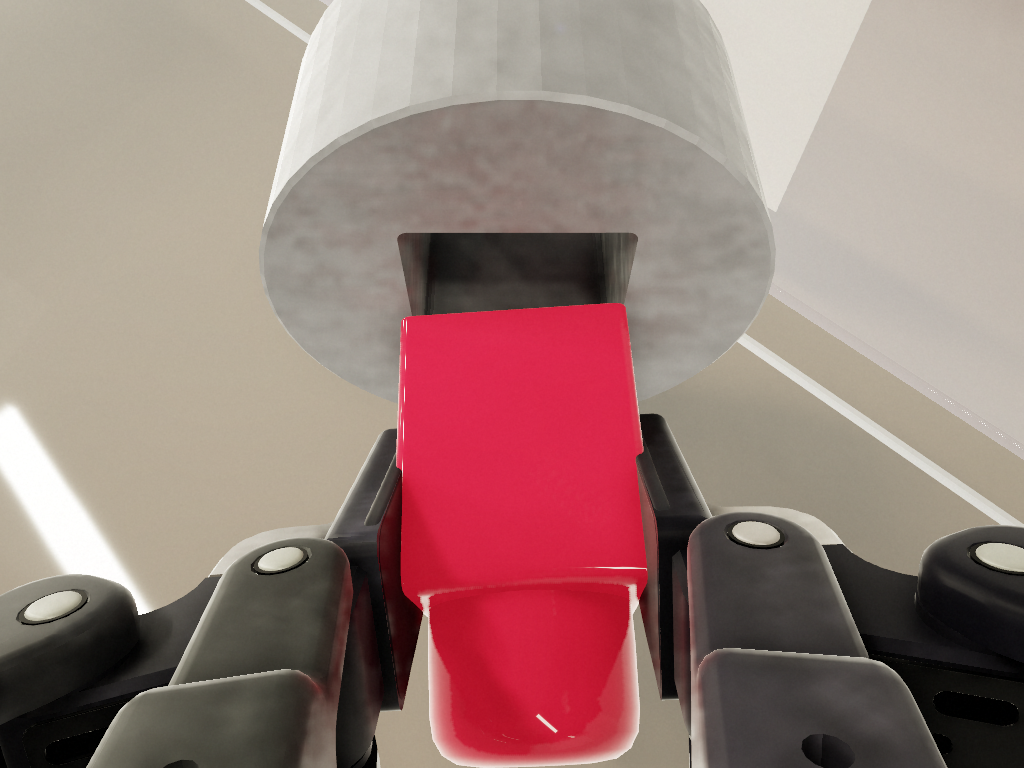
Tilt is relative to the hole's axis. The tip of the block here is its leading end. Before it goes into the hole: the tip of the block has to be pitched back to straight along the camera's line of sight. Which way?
Away from the lens
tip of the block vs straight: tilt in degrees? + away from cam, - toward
-5.1°
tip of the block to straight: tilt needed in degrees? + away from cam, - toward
+5.1°
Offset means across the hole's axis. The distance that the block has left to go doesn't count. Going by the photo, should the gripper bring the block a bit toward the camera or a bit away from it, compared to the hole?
A bit toward the camera, 6.2 mm.
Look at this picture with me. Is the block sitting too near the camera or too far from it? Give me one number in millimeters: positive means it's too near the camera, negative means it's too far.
-6.2 mm
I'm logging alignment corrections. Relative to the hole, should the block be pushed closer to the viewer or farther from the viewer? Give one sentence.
It should be pushed closer to the viewer.
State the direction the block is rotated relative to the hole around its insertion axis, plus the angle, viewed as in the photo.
counterclockwise, 3.8°
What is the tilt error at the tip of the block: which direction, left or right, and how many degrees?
Left, 1.9°
